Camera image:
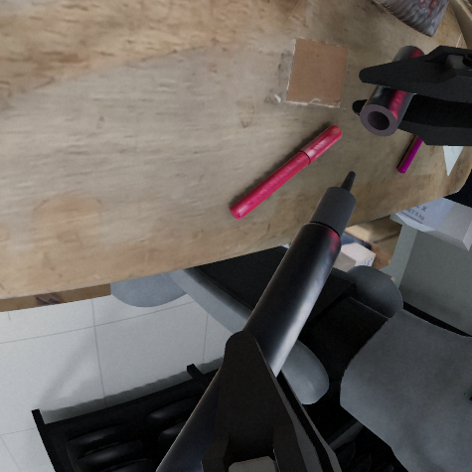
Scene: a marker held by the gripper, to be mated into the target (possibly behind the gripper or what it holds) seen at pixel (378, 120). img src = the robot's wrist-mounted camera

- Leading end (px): (352, 173)
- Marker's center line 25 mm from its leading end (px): (326, 227)
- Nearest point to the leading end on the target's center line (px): (357, 158)
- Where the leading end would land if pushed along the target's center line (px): (373, 136)
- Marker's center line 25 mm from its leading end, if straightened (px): (320, 227)
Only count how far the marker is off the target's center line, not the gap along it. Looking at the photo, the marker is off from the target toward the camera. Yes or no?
No
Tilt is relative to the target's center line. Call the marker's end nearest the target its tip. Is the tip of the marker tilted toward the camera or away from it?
away
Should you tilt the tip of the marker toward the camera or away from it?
toward
